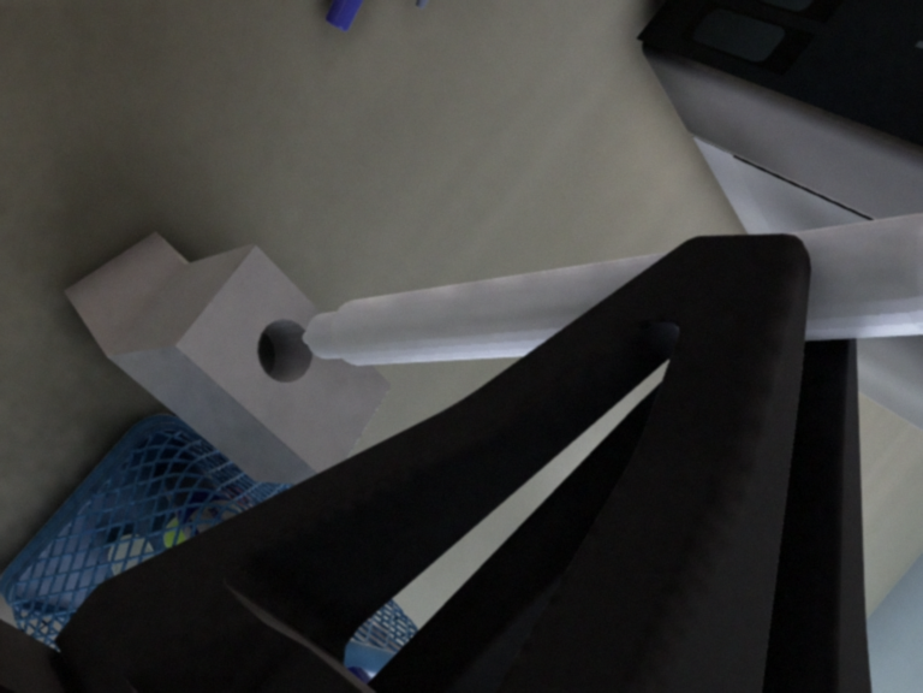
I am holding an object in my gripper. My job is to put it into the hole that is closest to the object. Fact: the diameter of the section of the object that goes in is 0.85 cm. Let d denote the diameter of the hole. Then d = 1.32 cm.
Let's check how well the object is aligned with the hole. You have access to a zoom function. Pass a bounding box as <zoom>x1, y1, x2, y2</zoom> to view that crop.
<zoom>150, 180, 450, 480</zoom>
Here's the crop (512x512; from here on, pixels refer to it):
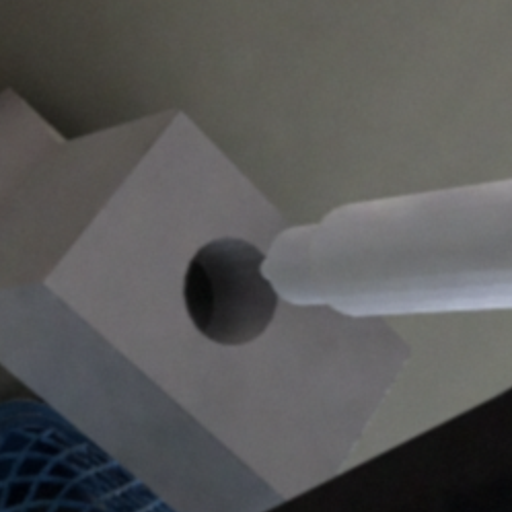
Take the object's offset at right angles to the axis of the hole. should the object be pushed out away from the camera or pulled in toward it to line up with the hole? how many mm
pushed out away from the camera, 4 mm
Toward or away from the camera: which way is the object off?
Toward the camera
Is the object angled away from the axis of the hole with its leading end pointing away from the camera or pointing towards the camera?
away
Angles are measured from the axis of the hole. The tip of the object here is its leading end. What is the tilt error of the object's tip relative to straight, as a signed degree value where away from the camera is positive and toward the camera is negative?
+2°
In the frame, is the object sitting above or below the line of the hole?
Above
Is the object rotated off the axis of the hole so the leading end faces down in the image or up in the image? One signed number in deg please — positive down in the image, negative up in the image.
-1
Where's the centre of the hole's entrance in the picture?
[231, 291]
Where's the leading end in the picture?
[265, 269]
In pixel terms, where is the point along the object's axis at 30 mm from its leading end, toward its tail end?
[426, 252]
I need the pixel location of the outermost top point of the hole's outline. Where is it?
[224, 237]
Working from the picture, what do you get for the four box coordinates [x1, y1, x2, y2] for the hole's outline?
[183, 237, 277, 345]
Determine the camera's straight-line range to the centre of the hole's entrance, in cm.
18.4 cm
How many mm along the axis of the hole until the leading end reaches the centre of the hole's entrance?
13 mm
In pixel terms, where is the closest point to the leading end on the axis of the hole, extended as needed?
[294, 283]
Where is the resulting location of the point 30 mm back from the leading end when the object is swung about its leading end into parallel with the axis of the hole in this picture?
[435, 245]
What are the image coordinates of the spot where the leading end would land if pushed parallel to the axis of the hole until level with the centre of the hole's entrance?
[203, 278]
